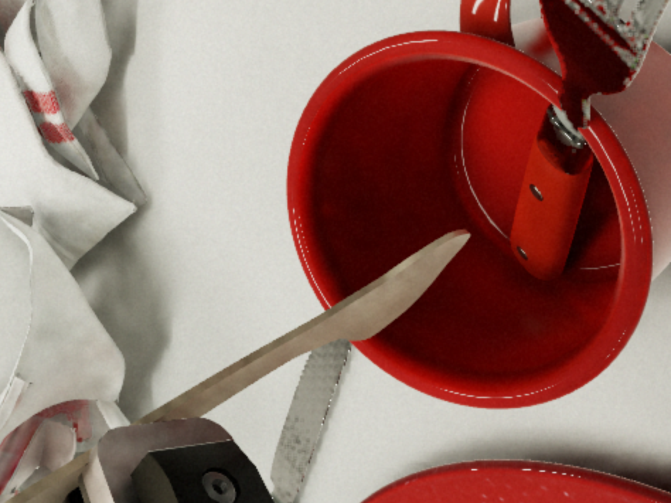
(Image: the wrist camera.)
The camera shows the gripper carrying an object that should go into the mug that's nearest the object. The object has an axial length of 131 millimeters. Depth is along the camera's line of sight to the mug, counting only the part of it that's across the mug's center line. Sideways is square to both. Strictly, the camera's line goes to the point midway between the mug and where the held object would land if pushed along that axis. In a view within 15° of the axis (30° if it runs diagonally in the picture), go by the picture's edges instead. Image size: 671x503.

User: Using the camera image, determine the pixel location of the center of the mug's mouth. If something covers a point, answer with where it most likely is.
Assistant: (440, 229)
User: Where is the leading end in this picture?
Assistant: (445, 262)
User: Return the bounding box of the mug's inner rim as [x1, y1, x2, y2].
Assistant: [299, 55, 623, 394]
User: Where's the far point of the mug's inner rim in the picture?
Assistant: (328, 298)
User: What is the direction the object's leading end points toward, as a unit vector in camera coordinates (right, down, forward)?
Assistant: [0.62, -0.18, 0.76]
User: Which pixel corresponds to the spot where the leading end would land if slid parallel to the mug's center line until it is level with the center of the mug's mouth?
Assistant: (452, 257)
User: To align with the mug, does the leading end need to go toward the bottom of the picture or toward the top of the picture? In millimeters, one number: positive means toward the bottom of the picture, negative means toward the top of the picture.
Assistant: -6.9
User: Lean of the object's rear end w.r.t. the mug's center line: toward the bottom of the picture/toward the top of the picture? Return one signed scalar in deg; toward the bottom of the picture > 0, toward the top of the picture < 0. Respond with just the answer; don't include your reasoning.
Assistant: -0.8
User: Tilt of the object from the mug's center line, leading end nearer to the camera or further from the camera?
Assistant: further
